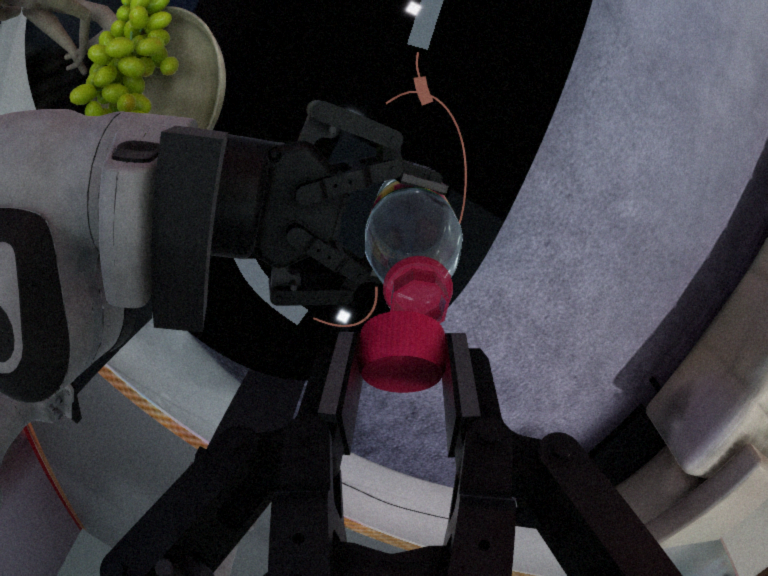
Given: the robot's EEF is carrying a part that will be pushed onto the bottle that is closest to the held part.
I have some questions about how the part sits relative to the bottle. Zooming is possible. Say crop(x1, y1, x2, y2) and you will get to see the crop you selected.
crop(350, 270, 500, 420)
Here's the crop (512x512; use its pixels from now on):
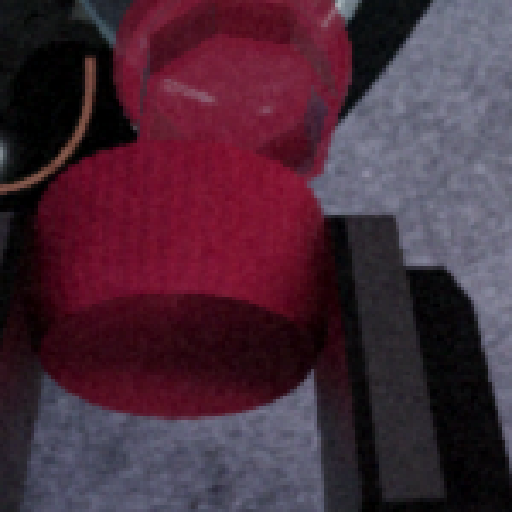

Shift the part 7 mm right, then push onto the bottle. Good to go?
No. Tilt the part's back end 22° to the near side, pivoting on its leading end. Then make that move, and push it straight on.

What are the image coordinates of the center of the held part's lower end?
(179,227)

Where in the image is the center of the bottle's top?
(237,127)

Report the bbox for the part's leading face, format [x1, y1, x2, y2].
[36, 139, 323, 299]

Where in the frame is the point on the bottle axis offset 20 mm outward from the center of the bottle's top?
(243,218)

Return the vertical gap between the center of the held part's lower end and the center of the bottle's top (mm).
21

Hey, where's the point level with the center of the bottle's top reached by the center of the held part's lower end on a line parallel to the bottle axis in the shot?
(181,129)

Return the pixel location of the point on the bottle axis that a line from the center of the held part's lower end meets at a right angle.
(243,225)

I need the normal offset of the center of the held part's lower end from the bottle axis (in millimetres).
7
